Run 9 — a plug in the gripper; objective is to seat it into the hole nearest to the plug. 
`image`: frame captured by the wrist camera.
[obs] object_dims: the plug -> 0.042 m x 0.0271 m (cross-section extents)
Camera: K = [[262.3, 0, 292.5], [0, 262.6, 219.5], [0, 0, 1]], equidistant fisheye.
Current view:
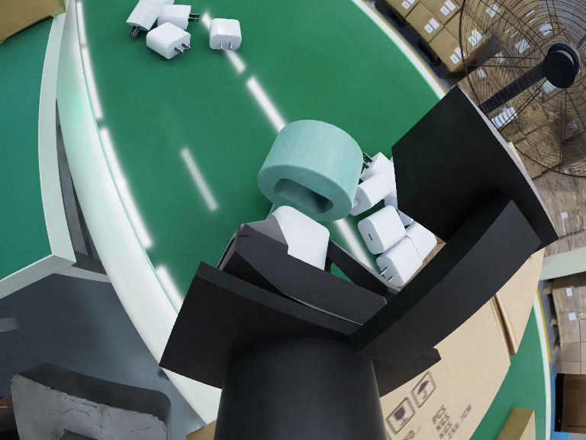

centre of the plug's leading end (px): (298, 226)
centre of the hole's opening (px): (302, 197)
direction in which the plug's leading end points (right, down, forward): [0.20, -0.75, 0.63]
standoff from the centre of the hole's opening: 21.5 mm
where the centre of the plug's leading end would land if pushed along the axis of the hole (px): (308, 200)

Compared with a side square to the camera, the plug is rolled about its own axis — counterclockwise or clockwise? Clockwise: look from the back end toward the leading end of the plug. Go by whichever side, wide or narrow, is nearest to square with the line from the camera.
clockwise

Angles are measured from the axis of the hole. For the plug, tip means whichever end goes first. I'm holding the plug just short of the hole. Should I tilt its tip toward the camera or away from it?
Toward the camera.

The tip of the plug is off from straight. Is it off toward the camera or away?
away

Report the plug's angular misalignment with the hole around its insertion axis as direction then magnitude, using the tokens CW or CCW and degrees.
CW 7

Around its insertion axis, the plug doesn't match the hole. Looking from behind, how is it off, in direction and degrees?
Clockwise by 7°

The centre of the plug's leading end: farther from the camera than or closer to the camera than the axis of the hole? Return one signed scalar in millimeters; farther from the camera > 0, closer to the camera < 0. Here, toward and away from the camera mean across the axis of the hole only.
1.8

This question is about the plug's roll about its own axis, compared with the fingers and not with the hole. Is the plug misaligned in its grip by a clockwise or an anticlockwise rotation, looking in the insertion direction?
Clockwise

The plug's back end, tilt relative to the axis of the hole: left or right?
right

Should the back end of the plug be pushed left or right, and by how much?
Left, 5°
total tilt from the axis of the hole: 17°
